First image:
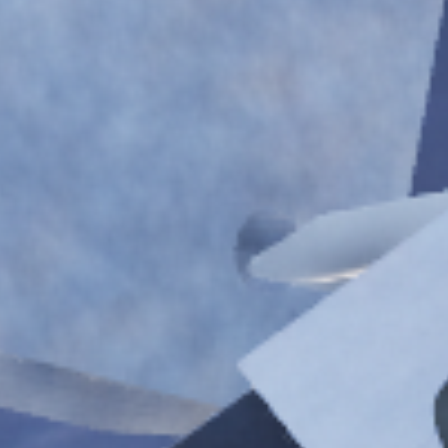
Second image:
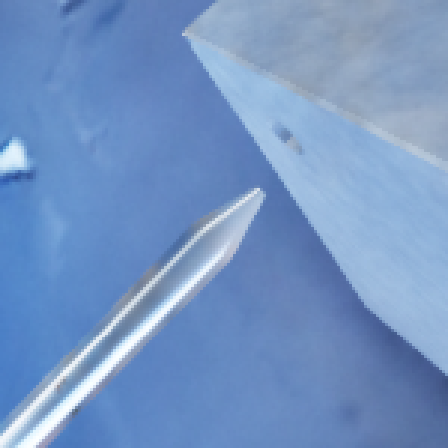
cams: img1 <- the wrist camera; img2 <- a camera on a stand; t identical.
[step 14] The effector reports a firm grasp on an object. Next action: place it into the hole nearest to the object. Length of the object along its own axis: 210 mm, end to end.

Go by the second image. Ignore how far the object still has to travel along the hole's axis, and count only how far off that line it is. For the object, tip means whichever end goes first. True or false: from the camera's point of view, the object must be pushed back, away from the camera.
True
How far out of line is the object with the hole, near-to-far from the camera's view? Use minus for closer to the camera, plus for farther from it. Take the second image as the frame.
-7.4 mm
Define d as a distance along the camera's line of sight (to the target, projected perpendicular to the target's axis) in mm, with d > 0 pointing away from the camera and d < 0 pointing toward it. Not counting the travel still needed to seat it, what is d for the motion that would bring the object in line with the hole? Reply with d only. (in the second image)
7.4
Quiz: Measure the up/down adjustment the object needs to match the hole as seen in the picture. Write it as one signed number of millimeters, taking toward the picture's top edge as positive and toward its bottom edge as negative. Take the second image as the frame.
+3.1 mm
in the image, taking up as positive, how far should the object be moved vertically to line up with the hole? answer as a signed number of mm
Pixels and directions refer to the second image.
+3.1 mm
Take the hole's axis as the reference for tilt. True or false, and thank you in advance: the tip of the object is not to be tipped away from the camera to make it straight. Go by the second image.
False
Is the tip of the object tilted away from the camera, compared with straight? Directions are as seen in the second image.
No
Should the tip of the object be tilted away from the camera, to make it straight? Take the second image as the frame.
Yes
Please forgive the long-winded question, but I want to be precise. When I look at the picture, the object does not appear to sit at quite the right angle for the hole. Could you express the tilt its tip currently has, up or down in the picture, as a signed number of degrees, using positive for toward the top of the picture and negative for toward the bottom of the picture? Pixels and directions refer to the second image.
+3.9°
